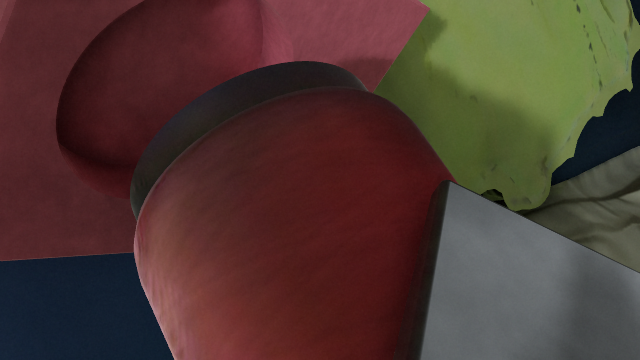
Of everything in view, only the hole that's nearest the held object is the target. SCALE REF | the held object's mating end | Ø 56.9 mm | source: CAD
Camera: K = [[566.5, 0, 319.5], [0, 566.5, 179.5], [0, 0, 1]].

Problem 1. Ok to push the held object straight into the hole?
No. Swing the held object's tail end 9° to the right, pivoting on its leading end. Move the held object 3.4 mm to the left and 3.0 mm away from the viewer. Then guide it straight in.
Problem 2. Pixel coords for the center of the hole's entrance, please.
[188, 104]
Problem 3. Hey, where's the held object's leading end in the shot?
[260, 164]
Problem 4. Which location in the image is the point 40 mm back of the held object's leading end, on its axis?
[359, 340]
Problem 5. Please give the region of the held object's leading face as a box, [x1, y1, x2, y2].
[129, 60, 371, 244]
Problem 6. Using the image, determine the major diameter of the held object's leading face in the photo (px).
263 px
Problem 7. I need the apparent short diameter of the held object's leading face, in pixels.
152 px
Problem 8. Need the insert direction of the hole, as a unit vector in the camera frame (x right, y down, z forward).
[-0.59, -0.64, 0.49]
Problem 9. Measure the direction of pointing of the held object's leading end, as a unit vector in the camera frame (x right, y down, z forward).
[-0.46, -0.73, 0.50]
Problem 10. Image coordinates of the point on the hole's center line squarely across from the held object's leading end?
[252, 181]
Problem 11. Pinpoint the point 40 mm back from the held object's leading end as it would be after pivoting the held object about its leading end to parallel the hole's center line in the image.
[390, 317]
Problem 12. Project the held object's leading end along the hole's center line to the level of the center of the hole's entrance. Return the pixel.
[194, 87]
